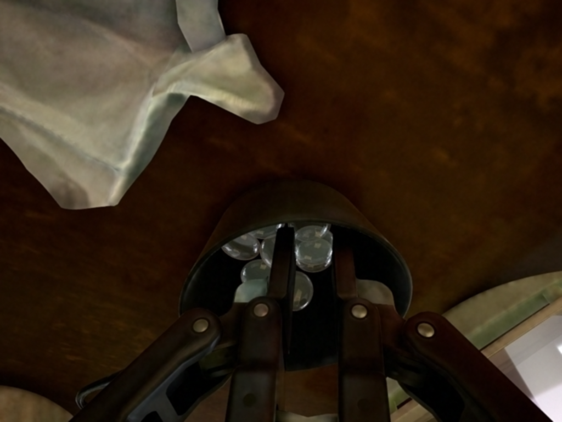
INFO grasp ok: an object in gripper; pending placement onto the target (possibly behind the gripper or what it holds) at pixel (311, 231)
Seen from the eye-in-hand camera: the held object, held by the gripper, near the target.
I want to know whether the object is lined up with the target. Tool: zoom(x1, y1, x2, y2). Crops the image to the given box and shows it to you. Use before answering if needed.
zoom(270, 190, 370, 290)
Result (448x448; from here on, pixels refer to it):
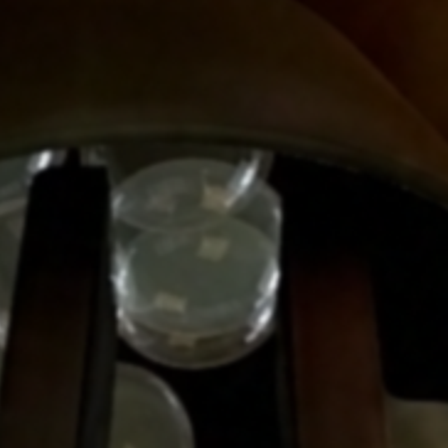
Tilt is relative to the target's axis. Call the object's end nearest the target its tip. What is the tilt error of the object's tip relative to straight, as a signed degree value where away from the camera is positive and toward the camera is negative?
+1.9°
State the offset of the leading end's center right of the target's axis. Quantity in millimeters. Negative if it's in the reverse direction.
0.4
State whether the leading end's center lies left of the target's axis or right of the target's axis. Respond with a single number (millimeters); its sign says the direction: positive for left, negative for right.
-0.4
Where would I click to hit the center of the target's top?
(183, 185)
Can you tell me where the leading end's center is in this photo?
(194, 225)
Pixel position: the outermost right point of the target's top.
(243, 175)
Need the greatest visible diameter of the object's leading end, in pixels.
192 px
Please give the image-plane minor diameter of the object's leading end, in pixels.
147 px
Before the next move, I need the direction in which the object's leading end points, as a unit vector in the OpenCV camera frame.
[0.09, -0.58, 0.81]
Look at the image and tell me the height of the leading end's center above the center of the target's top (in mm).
5.3 mm
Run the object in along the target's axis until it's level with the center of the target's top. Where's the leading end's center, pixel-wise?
(188, 189)
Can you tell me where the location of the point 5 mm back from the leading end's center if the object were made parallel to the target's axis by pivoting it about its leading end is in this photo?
(201, 260)
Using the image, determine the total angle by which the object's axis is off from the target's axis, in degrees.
7.8°
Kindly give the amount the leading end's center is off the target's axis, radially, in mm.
0.6 mm
